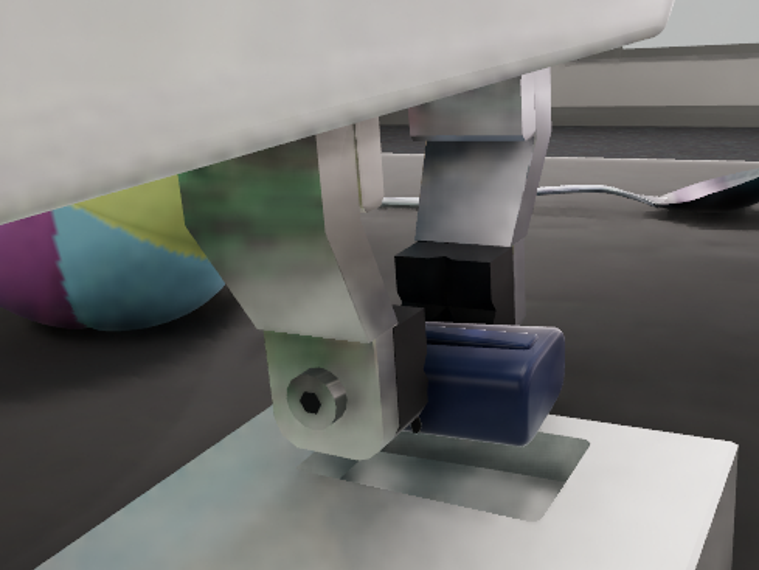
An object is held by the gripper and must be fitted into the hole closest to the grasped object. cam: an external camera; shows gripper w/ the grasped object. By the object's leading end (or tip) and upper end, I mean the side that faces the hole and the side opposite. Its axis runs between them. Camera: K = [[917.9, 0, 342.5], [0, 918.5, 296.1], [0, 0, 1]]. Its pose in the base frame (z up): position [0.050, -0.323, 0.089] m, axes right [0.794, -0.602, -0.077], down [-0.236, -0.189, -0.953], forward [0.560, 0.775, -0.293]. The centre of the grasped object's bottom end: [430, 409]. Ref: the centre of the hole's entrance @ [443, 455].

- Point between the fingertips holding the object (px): [415, 384]
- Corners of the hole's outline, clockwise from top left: [291, 470], [371, 404], [593, 440], [538, 523]
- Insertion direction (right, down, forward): [0.08, 0.95, 0.29]
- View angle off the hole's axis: 62.8°
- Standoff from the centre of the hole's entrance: 5.4 mm
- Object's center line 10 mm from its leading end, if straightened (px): [427, 350]
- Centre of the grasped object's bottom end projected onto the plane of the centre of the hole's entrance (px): [432, 439]
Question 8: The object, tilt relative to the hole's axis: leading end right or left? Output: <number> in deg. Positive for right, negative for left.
-0.3
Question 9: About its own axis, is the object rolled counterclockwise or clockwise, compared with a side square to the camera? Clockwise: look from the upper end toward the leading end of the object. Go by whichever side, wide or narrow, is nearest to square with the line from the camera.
Clockwise
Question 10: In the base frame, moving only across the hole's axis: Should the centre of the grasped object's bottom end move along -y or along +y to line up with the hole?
-y
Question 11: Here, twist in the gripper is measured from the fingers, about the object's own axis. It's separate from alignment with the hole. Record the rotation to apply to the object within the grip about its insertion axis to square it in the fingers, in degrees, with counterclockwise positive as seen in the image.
-5.9°
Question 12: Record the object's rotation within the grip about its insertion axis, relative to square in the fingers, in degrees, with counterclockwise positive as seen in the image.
+5.9°
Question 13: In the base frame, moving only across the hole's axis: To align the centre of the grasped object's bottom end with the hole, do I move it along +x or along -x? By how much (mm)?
-x, 2.6 mm
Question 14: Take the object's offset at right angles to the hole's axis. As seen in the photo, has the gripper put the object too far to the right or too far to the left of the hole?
It has put it too far to the left.
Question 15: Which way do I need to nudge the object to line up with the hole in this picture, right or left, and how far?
Right, 1.6 mm
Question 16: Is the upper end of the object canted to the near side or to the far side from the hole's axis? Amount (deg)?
Near side, 0.1°
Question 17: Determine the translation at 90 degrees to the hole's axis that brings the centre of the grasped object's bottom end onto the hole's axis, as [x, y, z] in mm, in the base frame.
[-2.6, -5.4, 0.0]
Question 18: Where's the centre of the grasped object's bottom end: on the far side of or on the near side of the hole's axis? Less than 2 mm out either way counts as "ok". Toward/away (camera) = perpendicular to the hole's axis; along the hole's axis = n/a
Far side
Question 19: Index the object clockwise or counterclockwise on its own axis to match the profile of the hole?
Clockwise
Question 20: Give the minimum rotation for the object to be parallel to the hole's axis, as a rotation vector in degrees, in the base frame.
[0, 0, 0]
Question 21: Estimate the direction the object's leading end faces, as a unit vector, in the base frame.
[0.00, 0.00, -1.00]
